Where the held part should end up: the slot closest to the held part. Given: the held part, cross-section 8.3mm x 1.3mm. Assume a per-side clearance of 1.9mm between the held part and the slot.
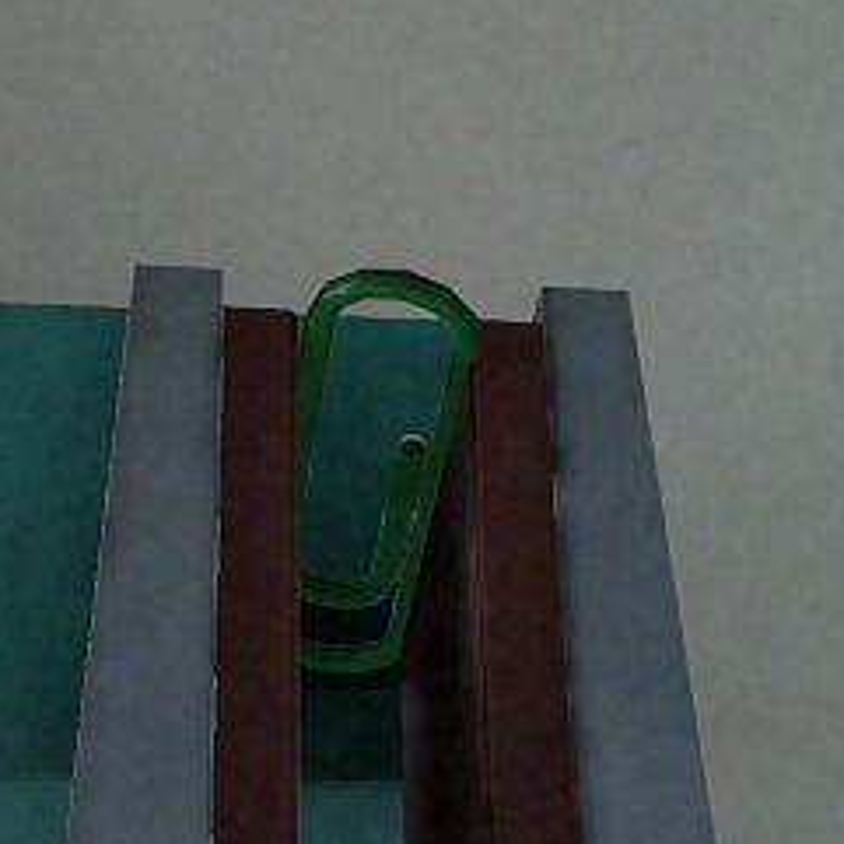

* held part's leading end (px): (317, 663)
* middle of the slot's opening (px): (313, 641)
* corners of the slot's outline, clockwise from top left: (188, 592), (436, 600), (440, 692), (186, 685)
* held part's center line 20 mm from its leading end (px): (362, 421)
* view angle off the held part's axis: 30.0°
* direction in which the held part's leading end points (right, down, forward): [-0.10, 0.61, 0.79]
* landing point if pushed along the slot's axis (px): (315, 674)
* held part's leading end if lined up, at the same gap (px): (315, 630)
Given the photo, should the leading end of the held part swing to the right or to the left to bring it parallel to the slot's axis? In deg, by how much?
right, 0.4°
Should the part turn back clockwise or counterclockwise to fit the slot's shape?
counterclockwise
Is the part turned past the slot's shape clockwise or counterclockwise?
clockwise
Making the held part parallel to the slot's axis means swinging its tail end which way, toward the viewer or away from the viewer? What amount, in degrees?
toward, 1.4°
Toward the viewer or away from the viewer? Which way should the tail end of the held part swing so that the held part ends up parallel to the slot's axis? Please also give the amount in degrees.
toward, 1.4°
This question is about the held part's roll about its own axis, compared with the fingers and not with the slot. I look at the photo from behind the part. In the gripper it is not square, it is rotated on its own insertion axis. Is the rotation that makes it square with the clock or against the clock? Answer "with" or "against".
against
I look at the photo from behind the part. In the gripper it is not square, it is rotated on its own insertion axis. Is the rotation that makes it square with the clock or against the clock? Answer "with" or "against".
against
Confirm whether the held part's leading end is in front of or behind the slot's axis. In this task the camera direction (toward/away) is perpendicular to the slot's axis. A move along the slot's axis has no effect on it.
in front
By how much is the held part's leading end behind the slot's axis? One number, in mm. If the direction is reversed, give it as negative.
-1.7
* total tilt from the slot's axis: 1.4°
